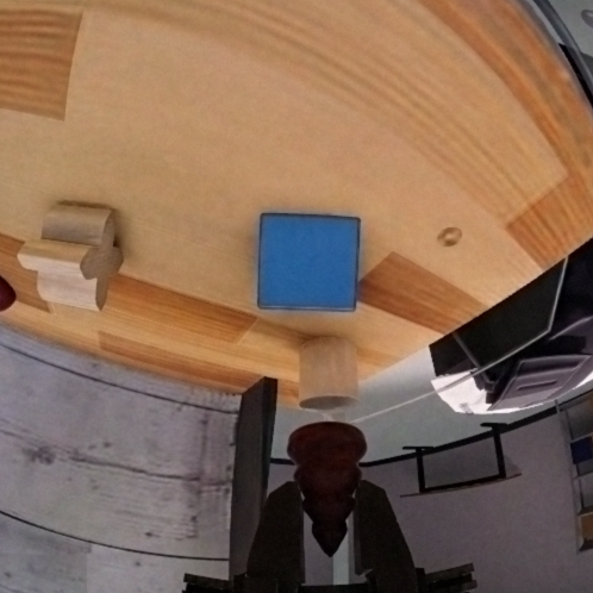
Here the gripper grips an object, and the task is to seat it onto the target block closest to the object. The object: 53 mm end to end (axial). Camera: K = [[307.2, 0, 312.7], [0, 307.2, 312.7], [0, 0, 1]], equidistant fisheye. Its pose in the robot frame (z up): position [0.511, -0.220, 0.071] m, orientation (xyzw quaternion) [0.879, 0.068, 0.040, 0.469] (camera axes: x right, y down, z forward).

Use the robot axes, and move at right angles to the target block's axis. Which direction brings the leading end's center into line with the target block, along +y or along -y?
-y

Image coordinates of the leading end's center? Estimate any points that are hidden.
(326, 433)

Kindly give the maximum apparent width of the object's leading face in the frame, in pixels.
70

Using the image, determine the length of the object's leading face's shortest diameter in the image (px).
28

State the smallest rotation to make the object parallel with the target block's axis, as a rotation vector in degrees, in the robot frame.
[13, 2, 0]

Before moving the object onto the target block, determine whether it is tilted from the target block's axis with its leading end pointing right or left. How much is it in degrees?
1 degree left

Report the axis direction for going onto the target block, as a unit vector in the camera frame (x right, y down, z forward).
[-0.01, -0.83, 0.56]

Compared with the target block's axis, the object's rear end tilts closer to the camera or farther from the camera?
closer

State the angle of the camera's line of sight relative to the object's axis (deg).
66

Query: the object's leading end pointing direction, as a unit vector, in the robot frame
[0.03, -0.22, -0.98]

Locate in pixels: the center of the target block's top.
(329, 405)

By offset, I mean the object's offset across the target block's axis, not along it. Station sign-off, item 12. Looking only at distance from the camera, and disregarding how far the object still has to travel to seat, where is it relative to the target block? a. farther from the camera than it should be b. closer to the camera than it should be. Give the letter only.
b

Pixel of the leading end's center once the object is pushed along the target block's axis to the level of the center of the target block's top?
(325, 401)

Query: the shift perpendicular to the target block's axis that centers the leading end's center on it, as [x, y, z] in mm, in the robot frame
[3.1, -6.7, 0.0]

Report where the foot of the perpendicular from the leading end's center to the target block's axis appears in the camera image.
(330, 436)

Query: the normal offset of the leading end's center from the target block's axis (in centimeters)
0.74

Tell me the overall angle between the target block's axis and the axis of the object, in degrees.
13
